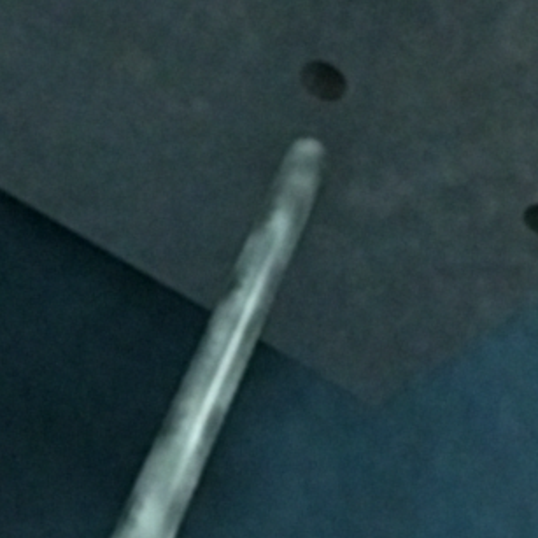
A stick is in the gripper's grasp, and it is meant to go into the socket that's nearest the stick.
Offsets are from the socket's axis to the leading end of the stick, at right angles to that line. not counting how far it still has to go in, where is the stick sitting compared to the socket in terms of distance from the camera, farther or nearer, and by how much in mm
farther, 1.4 mm
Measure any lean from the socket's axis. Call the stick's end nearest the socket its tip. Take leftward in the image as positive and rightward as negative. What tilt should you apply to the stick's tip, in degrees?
-4°
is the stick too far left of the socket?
no
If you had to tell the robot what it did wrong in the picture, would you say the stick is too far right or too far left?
I'd say it's too far right.
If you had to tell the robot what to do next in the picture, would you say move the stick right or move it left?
I'd say move it left.
